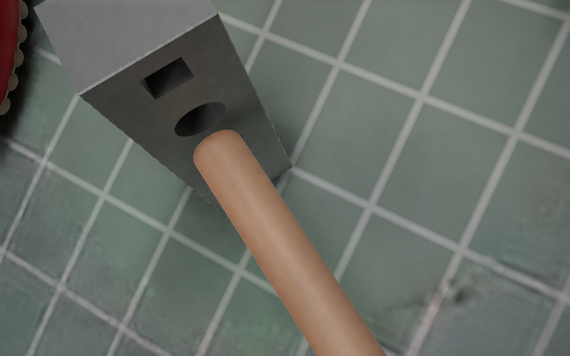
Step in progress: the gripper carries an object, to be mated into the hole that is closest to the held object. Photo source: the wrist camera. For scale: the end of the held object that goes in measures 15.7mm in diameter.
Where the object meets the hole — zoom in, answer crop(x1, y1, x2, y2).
crop(100, 110, 330, 340)
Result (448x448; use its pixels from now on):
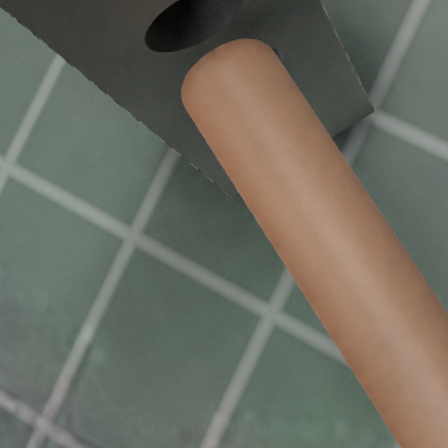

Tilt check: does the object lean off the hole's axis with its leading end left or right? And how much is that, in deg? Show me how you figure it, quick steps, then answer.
Leading end at (217, 61)
50 mm back along its center line: (399, 341)
If it were straight, that would be at (381, 351)
The difference has a component of 20.3 px right
At about 7.2 px/mm, that's 20.3 / 7.2 = 2.8 mm
Its rear end leans asin(2.8 / 50) = 3° that way, so its leading end points left
=> left, 3°

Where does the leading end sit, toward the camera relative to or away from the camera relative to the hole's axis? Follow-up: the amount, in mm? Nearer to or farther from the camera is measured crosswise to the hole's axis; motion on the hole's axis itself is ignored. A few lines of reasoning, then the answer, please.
Leading end at (217, 61), hole at (195, 19)
Gap along the axis ≈ 5.9 mm
Pushed straight in, it lands at (200, 30)
Its miss has a component of 11.7 px away from the camera
Scale that way ≈ 2.86 px/mm
Offset = 11.7 / 2.86 = 4.1 mm
=> away, 4.1 mm

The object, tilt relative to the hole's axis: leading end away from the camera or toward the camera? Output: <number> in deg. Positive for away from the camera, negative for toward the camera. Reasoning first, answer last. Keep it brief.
If it were straight, the object would be seen about 67° from end-on
It's seen about 68° from end-on
Its rear end leans 68 - 67 = 1° away from the camera, so its leading end points toward the camera
=> -1
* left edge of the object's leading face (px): (177, 86)
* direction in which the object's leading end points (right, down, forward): [-0.54, -0.80, 0.27]
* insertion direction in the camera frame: [-0.49, -0.82, 0.29]
